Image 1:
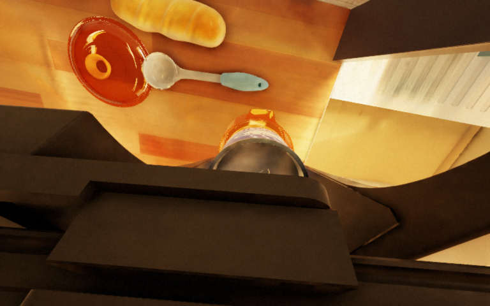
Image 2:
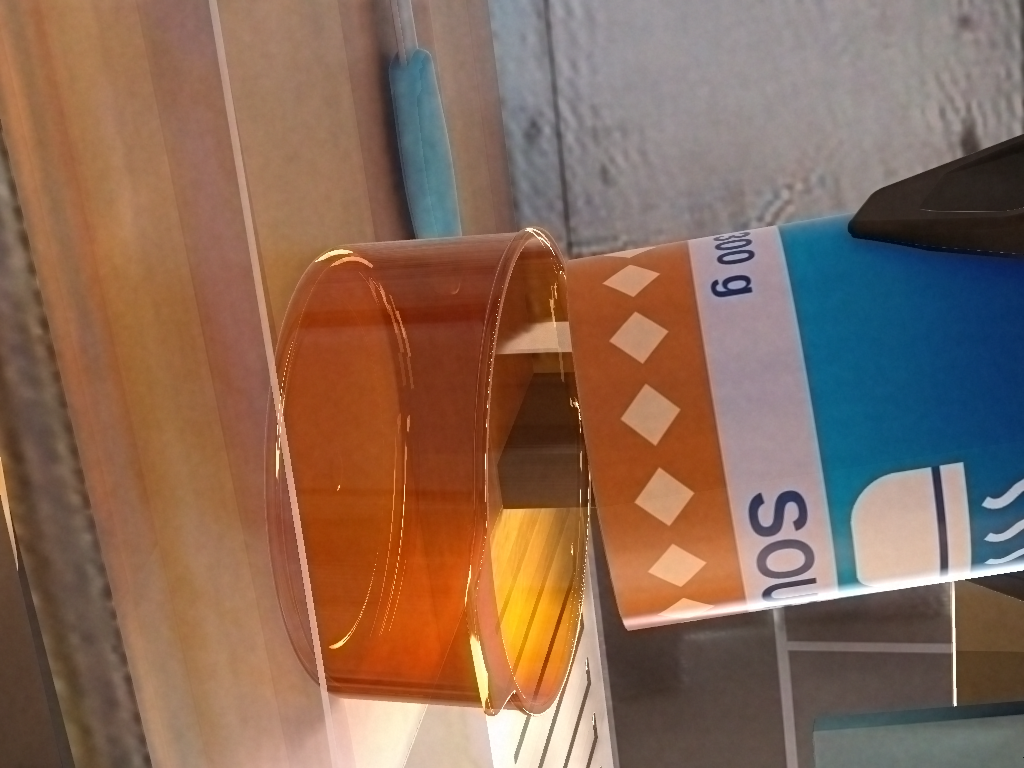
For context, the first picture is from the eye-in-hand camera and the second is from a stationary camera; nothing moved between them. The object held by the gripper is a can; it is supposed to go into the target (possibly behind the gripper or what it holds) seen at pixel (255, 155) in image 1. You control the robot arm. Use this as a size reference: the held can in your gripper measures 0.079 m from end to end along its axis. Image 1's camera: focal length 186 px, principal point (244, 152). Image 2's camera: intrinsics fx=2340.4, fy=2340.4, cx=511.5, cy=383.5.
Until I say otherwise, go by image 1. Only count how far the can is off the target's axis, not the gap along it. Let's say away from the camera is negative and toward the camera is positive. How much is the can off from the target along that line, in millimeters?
+5.5 mm
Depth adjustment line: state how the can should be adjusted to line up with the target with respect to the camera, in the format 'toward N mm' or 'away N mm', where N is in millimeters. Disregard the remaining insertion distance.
away 5.5 mm
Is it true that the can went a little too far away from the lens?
No
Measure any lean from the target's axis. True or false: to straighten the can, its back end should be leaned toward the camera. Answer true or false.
false
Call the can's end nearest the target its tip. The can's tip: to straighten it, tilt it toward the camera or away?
Toward, by 12°.
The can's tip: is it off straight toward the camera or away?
Away, by 12°.
